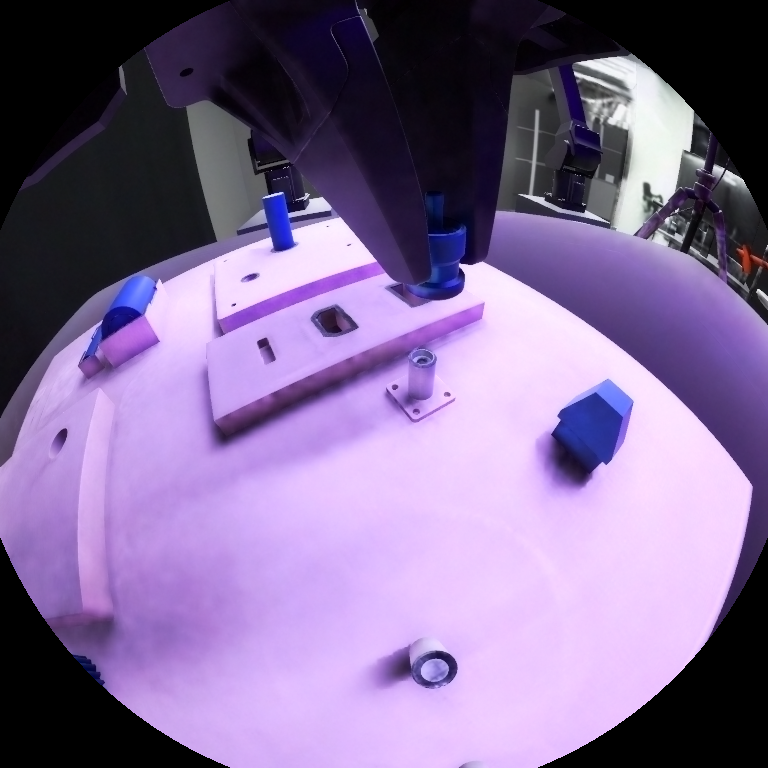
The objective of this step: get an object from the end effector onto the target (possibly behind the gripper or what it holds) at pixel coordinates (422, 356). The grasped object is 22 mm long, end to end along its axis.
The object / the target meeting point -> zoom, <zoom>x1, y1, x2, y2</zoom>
<zoom>260, 70, 580, 390</zoom>
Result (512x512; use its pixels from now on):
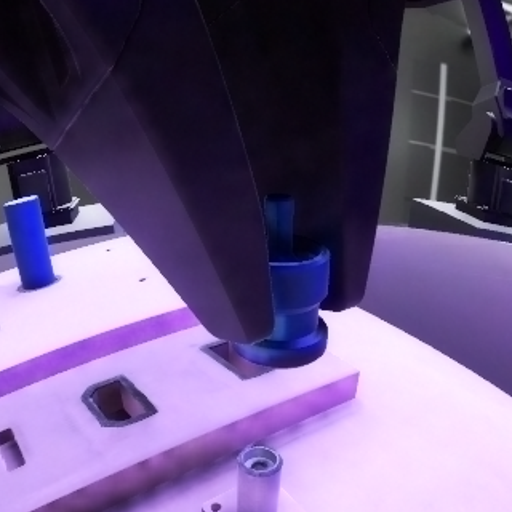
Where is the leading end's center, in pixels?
[279, 343]
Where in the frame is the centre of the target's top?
[259, 458]
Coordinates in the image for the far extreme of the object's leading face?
[279, 319]
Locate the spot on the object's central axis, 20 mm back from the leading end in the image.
[279, 209]
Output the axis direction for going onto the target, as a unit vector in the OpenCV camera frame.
[0.06, 0.68, 0.73]
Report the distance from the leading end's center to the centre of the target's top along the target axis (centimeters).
2.48 cm
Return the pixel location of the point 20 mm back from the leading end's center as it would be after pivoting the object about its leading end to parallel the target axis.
[282, 206]
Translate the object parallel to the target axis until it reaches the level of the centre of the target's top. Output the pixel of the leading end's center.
[271, 468]
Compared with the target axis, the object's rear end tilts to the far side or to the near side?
Near side
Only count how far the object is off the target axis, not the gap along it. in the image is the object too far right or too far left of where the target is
too far right
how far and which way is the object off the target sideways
2.3 mm right
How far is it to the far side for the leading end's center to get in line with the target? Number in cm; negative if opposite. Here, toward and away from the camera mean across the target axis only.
0.24
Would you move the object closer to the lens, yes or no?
No
